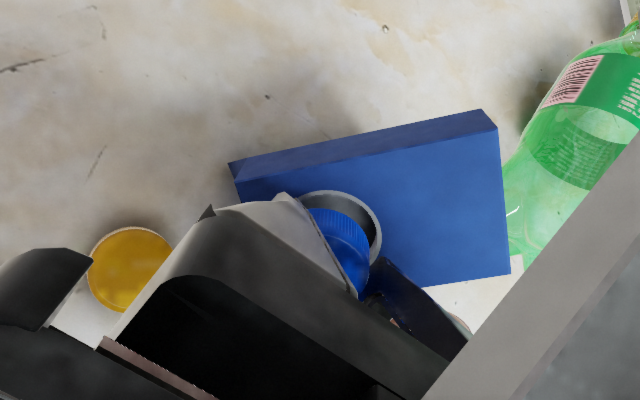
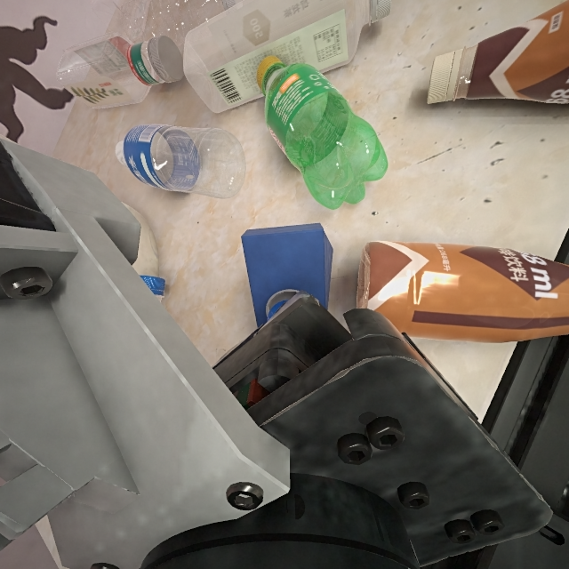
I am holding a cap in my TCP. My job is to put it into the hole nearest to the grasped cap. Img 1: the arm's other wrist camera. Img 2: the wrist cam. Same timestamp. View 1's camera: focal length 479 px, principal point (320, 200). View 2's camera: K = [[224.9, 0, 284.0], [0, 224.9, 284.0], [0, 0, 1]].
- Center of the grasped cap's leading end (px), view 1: (319, 251)
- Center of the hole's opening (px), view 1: (328, 238)
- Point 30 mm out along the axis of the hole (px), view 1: (321, 298)
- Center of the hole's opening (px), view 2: (289, 311)
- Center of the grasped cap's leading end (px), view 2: (290, 319)
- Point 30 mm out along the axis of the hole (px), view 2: (289, 339)
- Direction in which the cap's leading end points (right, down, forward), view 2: [0.01, -0.41, 0.91]
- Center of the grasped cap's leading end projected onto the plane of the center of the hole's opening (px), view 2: (290, 313)
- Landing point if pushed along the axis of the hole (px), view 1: (321, 239)

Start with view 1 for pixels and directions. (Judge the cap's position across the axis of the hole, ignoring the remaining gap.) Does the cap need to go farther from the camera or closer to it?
Closer to the camera, by 0.8 mm.

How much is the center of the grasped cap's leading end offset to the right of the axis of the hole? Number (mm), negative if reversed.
-2.1
